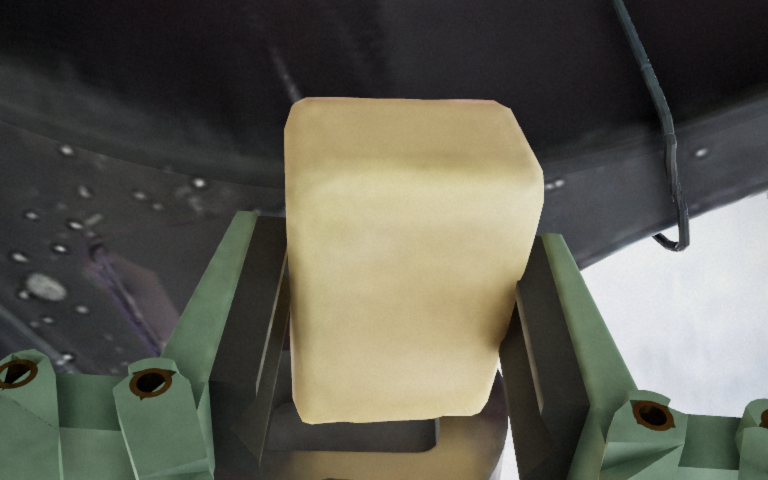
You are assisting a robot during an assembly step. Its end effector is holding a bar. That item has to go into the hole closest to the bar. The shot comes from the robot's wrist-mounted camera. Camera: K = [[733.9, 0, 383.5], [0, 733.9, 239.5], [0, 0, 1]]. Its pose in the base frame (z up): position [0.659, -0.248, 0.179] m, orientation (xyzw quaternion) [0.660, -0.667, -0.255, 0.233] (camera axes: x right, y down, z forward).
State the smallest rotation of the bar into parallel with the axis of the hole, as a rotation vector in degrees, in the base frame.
[0, 1, 6]
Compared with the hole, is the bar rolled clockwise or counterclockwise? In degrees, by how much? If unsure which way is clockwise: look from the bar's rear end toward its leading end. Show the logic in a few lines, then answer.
Across its leading end, its midline runs from (298, 382) to (469, 373)
Matched to the hole, that would run from (299, 371) to (470, 384)
So it's rolled about 9° counterclockwise
So: Counterclockwise, 9 degrees
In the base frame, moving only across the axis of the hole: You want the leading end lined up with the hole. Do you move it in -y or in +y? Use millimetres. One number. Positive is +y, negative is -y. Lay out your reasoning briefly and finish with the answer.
Move right ≈ -10.0 mm, along [0.00, -1.00, -0.09]
Move away from the camera ≈ 1.4 mm, along [0.00, 0.09, -1.00]
y: -10.0 × -1.0 + 1.4 × 0.09 = 10.1 mm
So: +10.1
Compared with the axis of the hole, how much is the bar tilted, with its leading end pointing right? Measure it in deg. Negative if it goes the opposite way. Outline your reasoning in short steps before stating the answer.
Leading end at (385, 377)
50 mm back along its center line: (405, 223)
If it were straight, that would be at (381, 221)
The difference has a component of 23.6 px right
At about 4.9 px/mm, that's 23.6 / 4.9 = 4.8 mm
Its rear end leans asin(4.8 / 50) = 6° that way, so its leading end points left
So: -6
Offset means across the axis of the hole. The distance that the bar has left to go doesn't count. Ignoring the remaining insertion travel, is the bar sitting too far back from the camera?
No.
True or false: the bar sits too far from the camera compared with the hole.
False
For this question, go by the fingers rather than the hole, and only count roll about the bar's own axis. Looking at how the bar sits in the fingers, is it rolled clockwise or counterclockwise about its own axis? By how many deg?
Counterclockwise, 8 degrees
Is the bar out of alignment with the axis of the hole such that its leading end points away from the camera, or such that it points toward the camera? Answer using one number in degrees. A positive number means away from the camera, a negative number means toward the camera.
+1
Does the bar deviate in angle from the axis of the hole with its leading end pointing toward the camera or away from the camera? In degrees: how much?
Away, 1 degree
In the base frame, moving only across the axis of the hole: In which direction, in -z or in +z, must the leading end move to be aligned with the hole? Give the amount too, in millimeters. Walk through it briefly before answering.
Move right ≈ -10.0 mm, along [0.00, -1.00, -0.09]
Move away from the camera ≈ 1.4 mm, along [0.00, 0.09, -1.00]
z: -10.0 × -0.09 + 1.4 × -1.0 = -0.5 mm
So: -z, 0.5 mm
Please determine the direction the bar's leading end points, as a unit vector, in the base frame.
[-1.00, 0.10, -0.01]
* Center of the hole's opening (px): (346, 398)
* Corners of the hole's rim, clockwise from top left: (265, 349), (437, 351), (440, 453), (244, 450)
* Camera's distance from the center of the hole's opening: 19.3 cm
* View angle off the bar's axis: 38 degrees
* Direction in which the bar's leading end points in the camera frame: [-0.08, 0.75, 0.66]
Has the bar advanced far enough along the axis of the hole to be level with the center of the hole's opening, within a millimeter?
No
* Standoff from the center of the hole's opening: 8.9 mm
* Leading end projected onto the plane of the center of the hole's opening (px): (386, 400)
